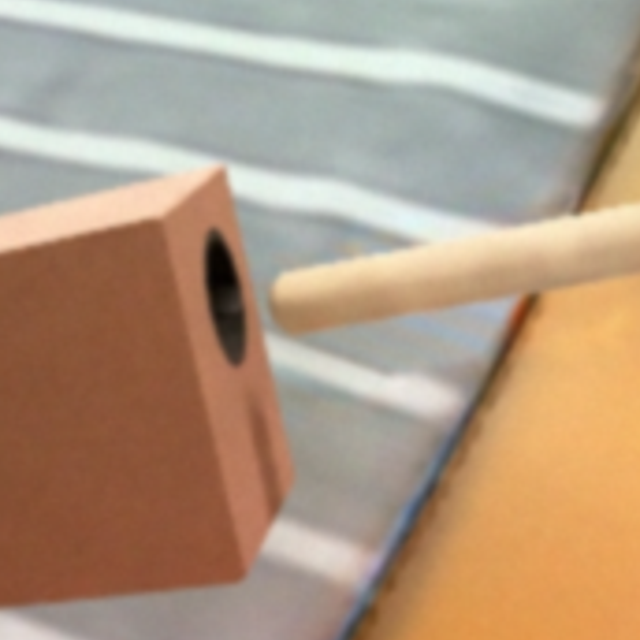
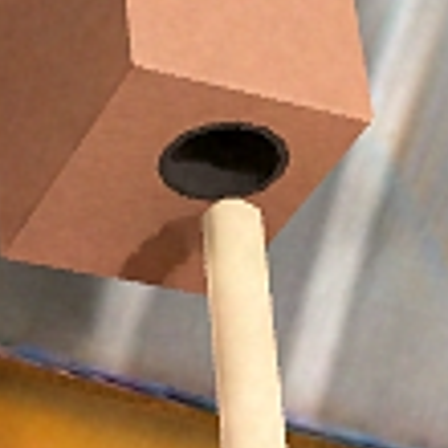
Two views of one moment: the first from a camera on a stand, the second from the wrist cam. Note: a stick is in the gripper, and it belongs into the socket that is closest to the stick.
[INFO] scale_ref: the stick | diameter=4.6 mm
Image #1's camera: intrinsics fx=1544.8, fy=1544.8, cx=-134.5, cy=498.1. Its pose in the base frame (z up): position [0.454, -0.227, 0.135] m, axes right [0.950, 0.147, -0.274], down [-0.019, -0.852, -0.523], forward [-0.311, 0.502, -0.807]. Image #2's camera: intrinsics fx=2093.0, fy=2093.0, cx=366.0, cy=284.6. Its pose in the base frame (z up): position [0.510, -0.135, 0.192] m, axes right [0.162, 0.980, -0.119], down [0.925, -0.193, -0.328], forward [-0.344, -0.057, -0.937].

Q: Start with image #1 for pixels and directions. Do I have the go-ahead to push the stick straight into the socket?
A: Yes. It's lined up and straight, so push it straight in.
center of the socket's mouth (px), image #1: x=225, y=297
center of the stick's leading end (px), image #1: x=273, y=307
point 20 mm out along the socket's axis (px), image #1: x=516, y=240
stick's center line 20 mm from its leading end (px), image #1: x=568, y=252
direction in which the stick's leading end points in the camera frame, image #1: [-0.86, 0.12, 0.50]
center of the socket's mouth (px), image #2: x=223, y=162
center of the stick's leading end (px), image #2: x=230, y=207
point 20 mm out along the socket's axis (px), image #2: x=250, y=382
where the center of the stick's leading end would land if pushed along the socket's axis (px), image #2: x=227, y=176
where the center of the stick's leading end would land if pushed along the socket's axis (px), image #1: x=233, y=314

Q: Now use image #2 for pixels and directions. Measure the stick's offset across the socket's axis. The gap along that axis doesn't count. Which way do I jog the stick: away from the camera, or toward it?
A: toward

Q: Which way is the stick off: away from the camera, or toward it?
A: away
